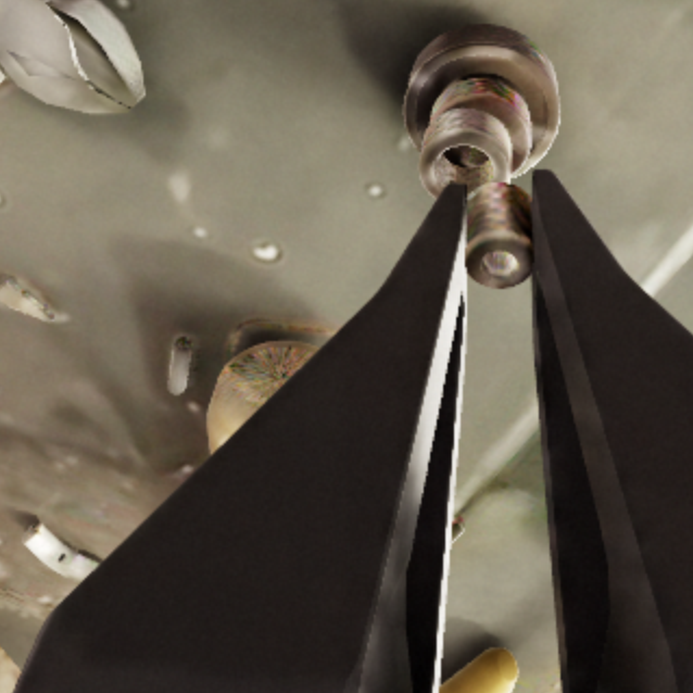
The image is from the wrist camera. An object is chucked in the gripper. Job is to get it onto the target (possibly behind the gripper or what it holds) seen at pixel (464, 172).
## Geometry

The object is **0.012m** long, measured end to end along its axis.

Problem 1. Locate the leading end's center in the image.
[499, 205]
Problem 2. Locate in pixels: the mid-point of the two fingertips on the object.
[498, 206]
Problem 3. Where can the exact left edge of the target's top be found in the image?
[417, 170]
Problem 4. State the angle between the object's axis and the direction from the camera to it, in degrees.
43
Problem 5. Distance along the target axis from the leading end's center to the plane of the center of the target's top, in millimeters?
6.2 mm
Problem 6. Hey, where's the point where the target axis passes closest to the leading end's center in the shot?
[462, 194]
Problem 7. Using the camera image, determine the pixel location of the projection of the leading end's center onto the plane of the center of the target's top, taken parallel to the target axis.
[499, 183]
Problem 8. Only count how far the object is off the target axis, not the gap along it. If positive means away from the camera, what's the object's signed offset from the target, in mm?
+1.7 mm
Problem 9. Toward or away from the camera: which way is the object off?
Away from the camera
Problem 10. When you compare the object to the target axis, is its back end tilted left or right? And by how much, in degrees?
1° right
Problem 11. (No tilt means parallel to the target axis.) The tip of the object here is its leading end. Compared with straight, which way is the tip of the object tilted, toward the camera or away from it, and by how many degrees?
Toward the camera, 7°
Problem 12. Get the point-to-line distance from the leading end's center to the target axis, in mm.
6.2
